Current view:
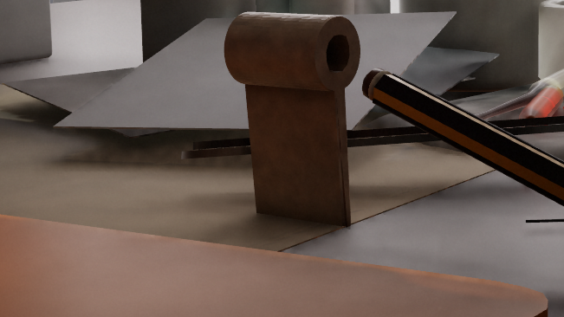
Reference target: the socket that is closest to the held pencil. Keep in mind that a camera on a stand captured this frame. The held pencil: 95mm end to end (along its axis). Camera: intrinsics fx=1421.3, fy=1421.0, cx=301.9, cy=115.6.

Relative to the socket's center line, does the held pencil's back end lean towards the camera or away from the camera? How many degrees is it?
1 deg towards
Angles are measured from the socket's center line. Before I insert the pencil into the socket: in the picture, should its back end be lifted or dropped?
Lifted
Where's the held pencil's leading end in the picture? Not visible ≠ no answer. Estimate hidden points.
(369, 80)
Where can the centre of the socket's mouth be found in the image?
(338, 53)
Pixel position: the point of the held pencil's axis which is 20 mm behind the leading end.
(444, 120)
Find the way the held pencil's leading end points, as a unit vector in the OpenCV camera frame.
[-0.70, -0.40, 0.60]
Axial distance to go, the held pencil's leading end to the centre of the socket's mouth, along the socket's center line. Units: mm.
8.4 mm
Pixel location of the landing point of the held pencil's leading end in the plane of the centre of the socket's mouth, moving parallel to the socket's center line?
(336, 78)
